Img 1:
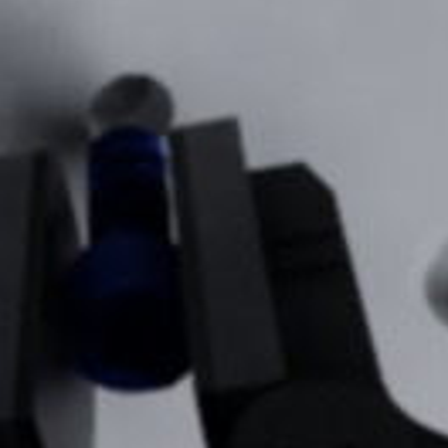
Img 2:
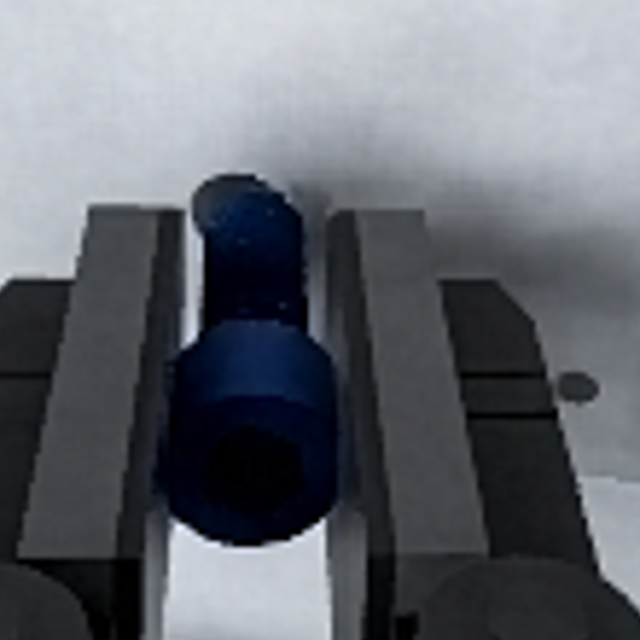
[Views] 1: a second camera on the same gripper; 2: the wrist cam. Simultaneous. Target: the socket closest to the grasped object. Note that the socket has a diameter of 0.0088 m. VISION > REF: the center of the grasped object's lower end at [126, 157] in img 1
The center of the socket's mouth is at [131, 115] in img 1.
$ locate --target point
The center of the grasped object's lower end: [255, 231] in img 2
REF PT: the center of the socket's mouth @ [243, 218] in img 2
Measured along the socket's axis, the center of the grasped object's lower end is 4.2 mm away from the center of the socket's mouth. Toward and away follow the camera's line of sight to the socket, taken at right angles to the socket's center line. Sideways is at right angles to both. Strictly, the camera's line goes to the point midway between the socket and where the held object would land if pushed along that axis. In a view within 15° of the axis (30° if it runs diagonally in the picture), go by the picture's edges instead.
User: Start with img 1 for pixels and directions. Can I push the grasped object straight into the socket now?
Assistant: Not yet. Tilt the grasped object's rear end 15° right and 5° closer to the camera, pivoting on its leading end. Shift the grasped object 2.6 mm right and 1.9 mm closer to the camera. Then push it straight in.
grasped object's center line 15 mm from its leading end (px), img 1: [130, 248]
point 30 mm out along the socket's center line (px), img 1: [208, 246]
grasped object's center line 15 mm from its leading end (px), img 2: [253, 347]
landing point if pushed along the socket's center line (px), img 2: [267, 197]
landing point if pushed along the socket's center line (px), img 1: [117, 141]
